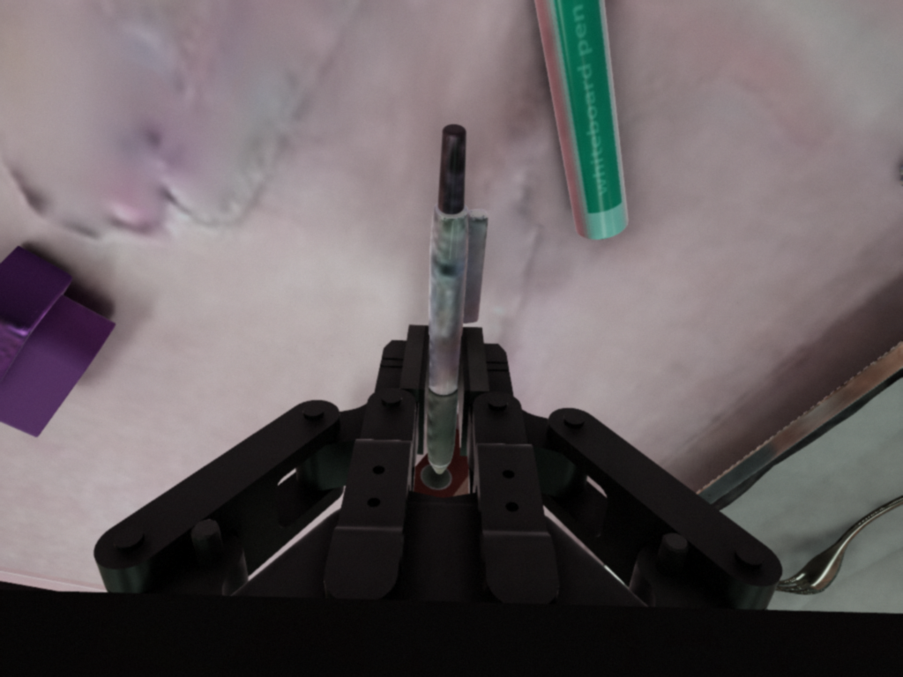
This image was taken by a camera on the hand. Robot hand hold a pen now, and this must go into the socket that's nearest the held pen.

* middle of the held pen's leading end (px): (439, 471)
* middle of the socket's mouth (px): (436, 476)
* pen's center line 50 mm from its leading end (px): (442, 389)
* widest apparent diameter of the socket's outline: 28 px
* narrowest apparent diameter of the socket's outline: 22 px
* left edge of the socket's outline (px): (422, 472)
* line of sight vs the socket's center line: 39°
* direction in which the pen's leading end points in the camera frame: [-0.04, 0.69, 0.72]
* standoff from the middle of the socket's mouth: 4 mm
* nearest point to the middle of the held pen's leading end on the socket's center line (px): (438, 469)
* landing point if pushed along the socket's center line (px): (437, 477)
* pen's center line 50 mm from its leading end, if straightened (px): (466, 379)

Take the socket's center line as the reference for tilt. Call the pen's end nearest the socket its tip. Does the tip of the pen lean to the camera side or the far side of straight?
It leans to the far side, by 9°.

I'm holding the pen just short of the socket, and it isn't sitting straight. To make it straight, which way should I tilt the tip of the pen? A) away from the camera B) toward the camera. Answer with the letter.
B

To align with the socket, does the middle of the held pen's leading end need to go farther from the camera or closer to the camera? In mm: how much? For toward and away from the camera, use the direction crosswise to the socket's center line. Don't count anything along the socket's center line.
0 mm

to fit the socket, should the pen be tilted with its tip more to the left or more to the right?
left

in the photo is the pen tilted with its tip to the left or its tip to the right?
right
